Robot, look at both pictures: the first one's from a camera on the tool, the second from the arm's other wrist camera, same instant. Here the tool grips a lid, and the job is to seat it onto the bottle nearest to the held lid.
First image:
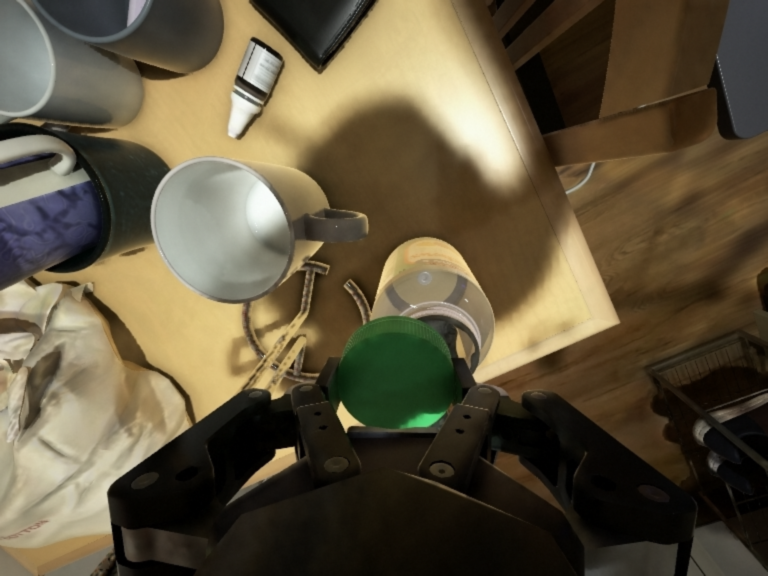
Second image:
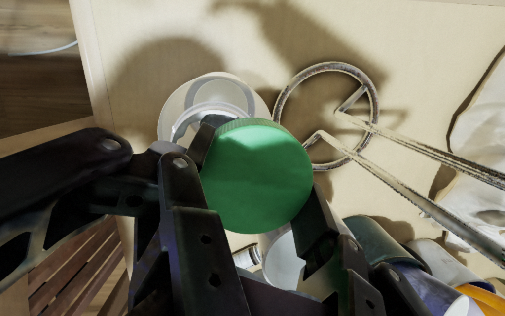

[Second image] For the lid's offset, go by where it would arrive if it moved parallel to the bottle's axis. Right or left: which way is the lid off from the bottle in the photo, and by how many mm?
Right, 19.0 mm

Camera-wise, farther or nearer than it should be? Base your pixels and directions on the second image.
Farther

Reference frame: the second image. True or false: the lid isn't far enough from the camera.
False
